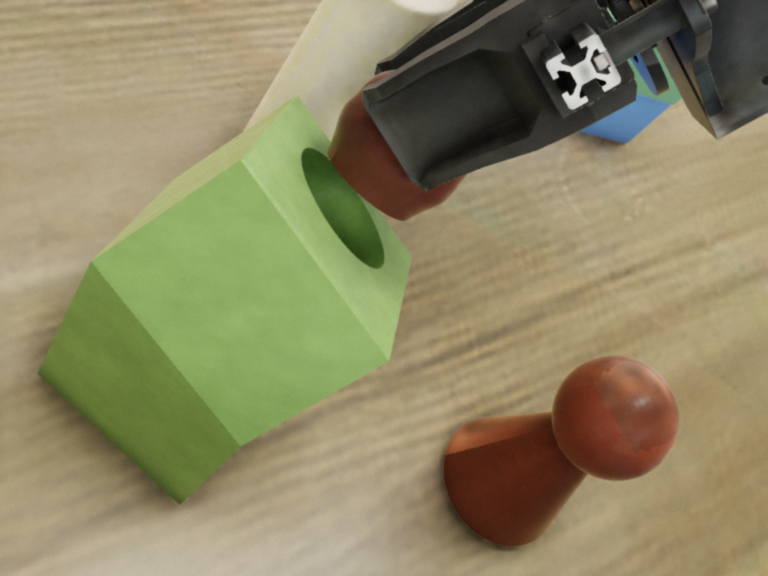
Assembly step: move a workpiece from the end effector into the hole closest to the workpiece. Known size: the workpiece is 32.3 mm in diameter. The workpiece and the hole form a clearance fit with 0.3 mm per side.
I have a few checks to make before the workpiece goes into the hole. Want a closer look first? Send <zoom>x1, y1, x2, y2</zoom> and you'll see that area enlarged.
<zoom>160, 80, 440, 360</zoom>
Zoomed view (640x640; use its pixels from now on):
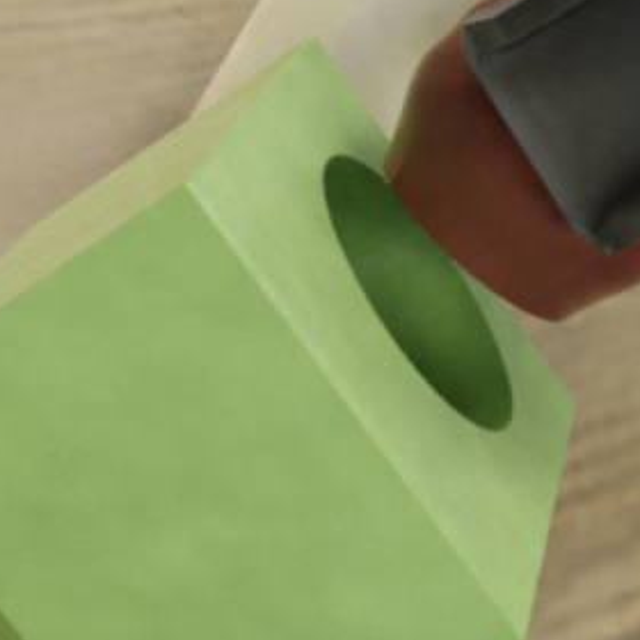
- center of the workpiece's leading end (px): [477, 236]
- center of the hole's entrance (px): [420, 292]
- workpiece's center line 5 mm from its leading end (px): [509, 201]
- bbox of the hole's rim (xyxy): [323, 154, 513, 430]
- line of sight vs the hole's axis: 73°
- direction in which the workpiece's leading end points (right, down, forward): [-0.65, 0.69, 0.33]
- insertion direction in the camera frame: [-0.82, 0.49, 0.30]
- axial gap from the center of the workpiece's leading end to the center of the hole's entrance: 7.3 mm
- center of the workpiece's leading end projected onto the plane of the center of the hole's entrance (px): [420, 273]
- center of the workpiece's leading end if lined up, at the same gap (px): [479, 255]

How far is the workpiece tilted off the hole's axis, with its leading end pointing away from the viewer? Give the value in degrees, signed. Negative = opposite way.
1

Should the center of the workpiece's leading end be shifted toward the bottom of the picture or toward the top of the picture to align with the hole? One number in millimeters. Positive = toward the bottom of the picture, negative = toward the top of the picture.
1.7

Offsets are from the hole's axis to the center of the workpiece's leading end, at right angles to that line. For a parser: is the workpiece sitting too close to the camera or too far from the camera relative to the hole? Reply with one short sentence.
It is too far from the camera.

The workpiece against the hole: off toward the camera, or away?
away
